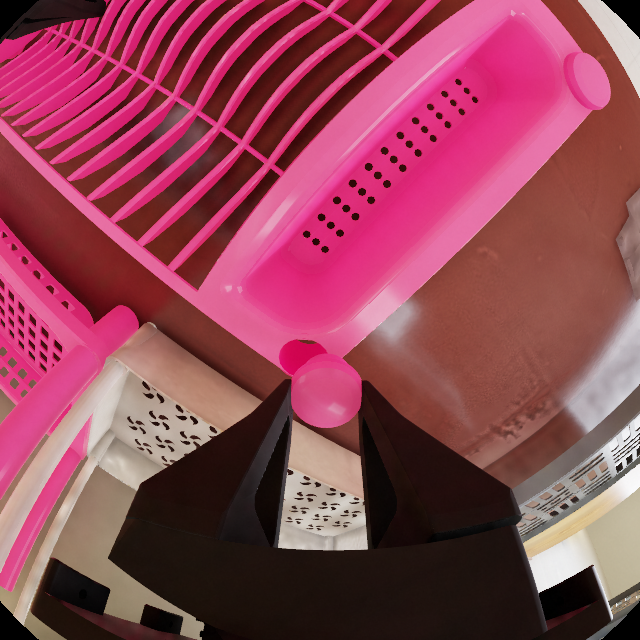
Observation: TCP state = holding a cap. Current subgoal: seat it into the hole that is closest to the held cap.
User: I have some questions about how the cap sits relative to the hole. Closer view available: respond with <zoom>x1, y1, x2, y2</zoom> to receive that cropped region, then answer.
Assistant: <zoom>240, 310, 390, 460</zoom>
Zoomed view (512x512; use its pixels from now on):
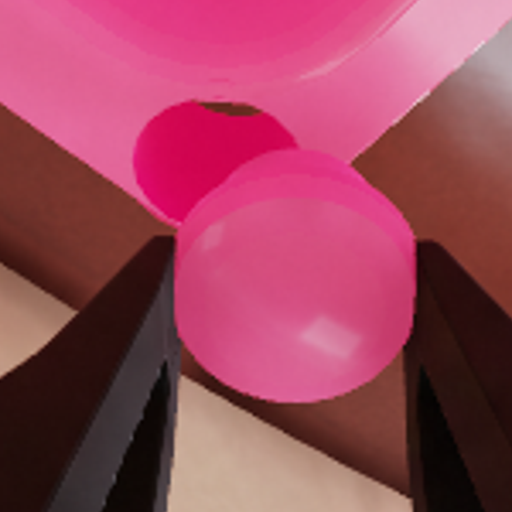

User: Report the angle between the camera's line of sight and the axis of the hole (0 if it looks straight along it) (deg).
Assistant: 37

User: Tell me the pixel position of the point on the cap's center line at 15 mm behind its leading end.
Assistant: (294, 284)

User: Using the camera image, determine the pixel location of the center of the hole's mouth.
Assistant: (218, 168)

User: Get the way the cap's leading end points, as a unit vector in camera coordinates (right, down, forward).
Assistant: [0.03, -0.27, 0.96]

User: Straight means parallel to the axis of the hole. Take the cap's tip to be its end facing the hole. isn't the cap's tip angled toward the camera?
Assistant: no

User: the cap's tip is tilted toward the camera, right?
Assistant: no

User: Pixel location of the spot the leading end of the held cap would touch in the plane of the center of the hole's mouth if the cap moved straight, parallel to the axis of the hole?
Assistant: (298, 173)

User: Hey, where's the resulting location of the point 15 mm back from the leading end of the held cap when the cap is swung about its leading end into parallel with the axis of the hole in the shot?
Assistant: (291, 307)

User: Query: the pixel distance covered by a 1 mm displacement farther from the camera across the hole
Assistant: 5.7

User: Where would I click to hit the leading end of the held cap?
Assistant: (295, 226)
